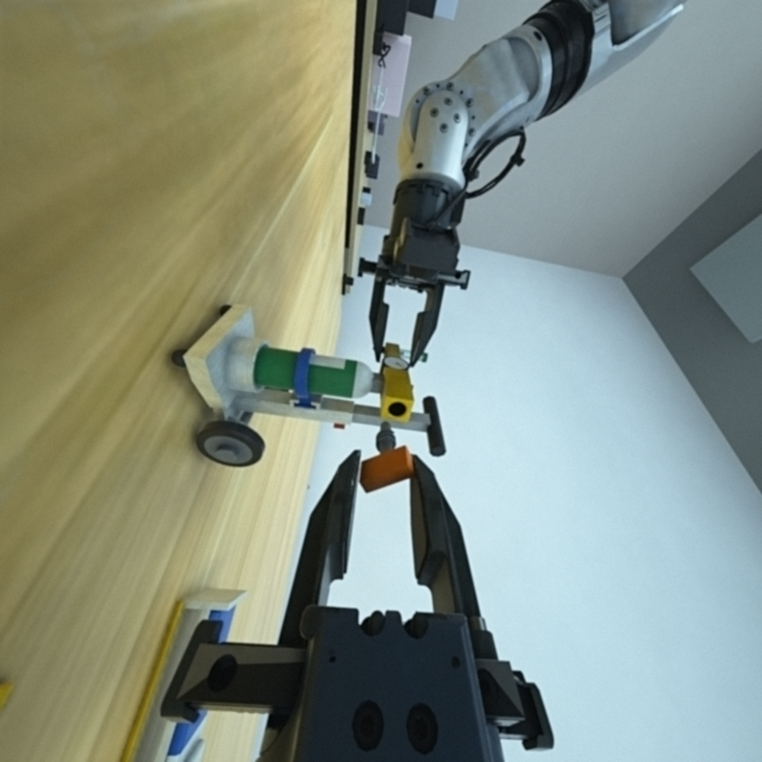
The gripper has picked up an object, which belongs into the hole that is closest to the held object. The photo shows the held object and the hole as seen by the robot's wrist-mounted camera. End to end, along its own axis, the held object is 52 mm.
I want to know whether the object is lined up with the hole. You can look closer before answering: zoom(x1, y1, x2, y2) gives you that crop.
zoom(330, 380, 430, 480)
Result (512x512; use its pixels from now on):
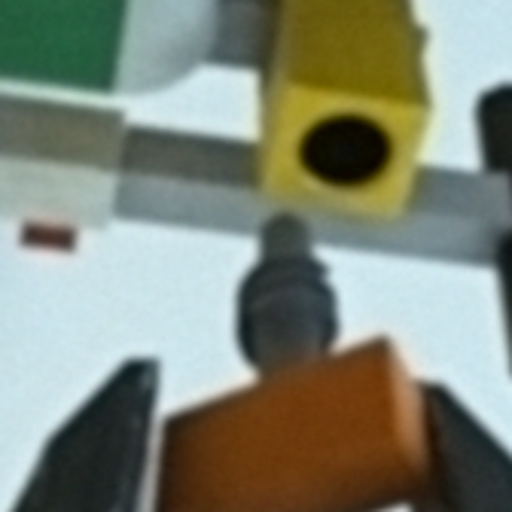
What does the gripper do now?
Swing the object's rear end 9 deg to the far side, pivoting on its leading end. Move the object 8.4 mm right. Then guide it straight in.
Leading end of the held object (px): (285,219)
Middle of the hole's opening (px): (345,153)
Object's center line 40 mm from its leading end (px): (288,427)
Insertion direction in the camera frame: [0.00, -0.52, 0.86]
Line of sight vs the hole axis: 37 deg
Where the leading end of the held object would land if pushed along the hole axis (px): (283,154)
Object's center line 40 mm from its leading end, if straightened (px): (291,473)
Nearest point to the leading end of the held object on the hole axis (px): (351,218)
